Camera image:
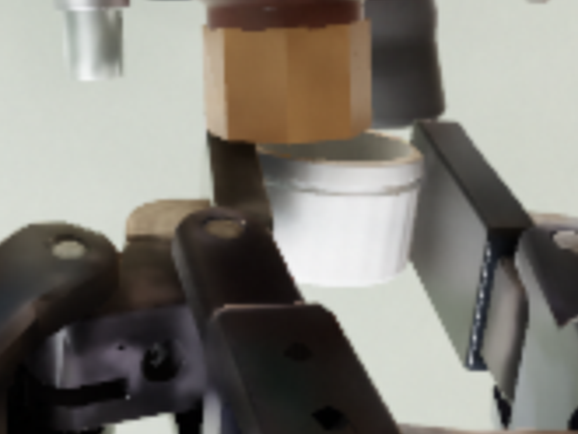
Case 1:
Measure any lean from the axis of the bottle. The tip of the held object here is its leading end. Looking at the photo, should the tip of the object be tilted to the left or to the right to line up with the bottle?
To the left.
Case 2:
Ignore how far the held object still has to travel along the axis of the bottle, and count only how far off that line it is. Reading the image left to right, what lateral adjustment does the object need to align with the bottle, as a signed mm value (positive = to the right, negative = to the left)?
-5.9 mm
